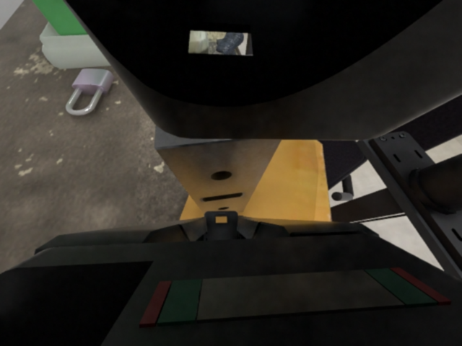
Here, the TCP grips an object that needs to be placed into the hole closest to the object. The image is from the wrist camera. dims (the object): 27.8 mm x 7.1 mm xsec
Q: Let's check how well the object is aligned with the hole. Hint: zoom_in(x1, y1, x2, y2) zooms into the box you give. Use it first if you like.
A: zoom_in(170, 160, 270, 260)
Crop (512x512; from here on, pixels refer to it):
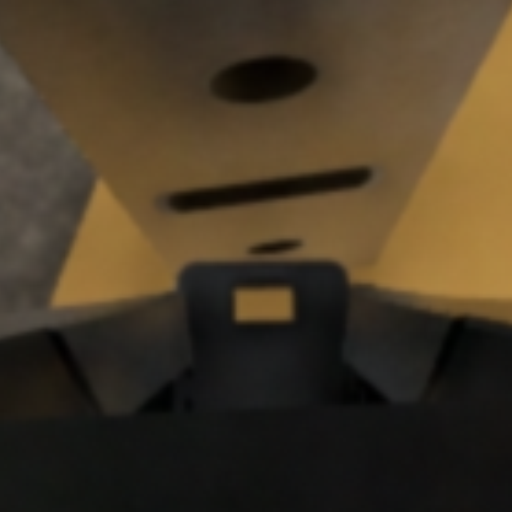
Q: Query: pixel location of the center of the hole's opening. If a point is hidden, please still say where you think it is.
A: (271, 190)
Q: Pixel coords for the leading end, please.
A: (263, 260)
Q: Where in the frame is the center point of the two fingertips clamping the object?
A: (264, 334)
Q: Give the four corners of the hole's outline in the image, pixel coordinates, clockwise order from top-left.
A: (161, 194), (376, 164), (368, 186), (172, 214)
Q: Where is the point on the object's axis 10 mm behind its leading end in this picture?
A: (264, 334)
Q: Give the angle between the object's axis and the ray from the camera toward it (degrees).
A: 81.3 degrees
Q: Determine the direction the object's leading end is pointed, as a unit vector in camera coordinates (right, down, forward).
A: [-0.04, -0.92, 0.38]
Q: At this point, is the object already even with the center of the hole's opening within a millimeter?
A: No
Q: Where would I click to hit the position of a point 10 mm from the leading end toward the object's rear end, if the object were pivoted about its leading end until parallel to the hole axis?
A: (272, 333)
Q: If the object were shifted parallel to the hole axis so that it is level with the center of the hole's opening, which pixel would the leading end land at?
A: (252, 177)
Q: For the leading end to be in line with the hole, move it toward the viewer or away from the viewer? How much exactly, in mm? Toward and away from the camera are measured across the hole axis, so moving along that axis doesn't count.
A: Away, 8 mm
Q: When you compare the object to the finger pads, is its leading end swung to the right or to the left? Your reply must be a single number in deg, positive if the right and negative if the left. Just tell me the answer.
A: -0.4
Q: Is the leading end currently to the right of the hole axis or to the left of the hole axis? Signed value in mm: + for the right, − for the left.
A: -3
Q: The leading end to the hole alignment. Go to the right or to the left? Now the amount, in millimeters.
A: Right, 3 mm
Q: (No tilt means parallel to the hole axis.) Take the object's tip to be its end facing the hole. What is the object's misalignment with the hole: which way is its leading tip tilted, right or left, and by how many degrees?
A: Right, 6.1 degrees
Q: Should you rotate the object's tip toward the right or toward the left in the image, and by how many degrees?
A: Toward the left, 6.1°
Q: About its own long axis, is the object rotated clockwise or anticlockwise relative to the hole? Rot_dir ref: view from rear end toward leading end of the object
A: Clockwise
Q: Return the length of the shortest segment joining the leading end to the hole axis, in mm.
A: 8 mm
